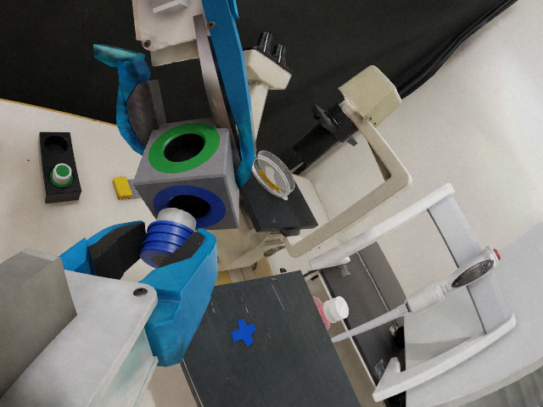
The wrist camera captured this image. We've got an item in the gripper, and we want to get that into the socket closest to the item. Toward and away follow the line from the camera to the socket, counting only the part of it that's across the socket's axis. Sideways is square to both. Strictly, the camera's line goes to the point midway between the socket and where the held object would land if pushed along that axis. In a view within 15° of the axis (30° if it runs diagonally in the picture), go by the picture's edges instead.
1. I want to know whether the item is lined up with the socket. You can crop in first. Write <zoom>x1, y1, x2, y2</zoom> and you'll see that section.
<zoom>140, 170, 250, 280</zoom>
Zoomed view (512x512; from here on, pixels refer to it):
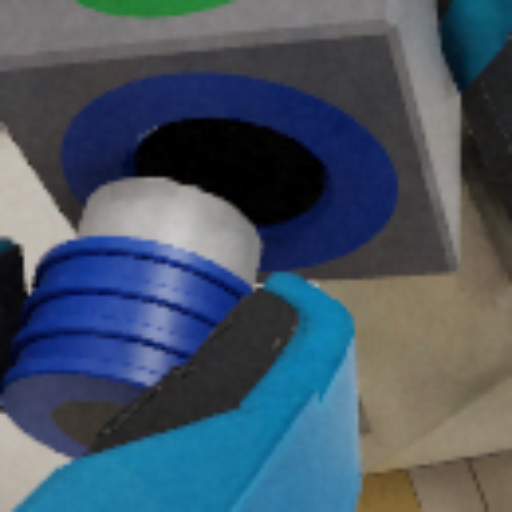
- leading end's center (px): [173, 228]
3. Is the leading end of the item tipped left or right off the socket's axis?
right
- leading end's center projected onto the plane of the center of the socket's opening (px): [176, 212]
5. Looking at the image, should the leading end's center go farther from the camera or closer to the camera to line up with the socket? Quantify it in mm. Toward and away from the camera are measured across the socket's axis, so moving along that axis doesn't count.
closer, 11.4 mm
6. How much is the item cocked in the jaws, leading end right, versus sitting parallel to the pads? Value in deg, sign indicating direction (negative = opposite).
-1.0
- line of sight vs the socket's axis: 56.0°
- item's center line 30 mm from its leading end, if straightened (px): [151, 384]
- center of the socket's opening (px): [227, 183]
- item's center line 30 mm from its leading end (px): [135, 383]
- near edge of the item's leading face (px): [179, 178]
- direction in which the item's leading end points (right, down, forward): [0.02, -0.80, 0.60]
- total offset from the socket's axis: 14.0 mm
